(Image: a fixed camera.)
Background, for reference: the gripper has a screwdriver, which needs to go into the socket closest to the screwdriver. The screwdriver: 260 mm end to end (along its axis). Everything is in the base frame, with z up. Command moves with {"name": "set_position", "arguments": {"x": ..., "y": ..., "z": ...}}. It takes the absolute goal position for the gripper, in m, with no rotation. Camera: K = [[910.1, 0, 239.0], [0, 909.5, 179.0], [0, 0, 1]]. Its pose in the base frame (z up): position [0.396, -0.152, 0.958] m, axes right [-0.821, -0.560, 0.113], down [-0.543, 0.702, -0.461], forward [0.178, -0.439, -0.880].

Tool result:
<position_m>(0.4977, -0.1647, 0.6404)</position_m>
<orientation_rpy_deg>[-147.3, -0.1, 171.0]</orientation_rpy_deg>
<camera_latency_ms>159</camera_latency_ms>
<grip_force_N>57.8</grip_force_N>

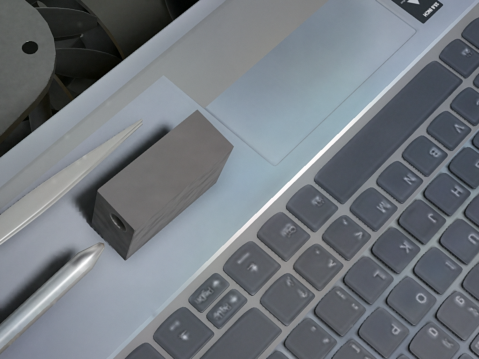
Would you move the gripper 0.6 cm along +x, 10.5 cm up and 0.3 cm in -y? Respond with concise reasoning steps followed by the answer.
Now at (0.4977, -0.1647, 0.6404)
Move by (0.0060, -0.0030, 0.1050)
x: 0.4977 + 0.0060 = 0.5037
y: -0.1647 - 0.0030 = -0.1677
z: 0.6404 + 0.1050 = 0.7454
Final answer: {"name": "set_position", "arguments": {"x": 0.5037, "y": -0.1677, "z": 0.7454}}
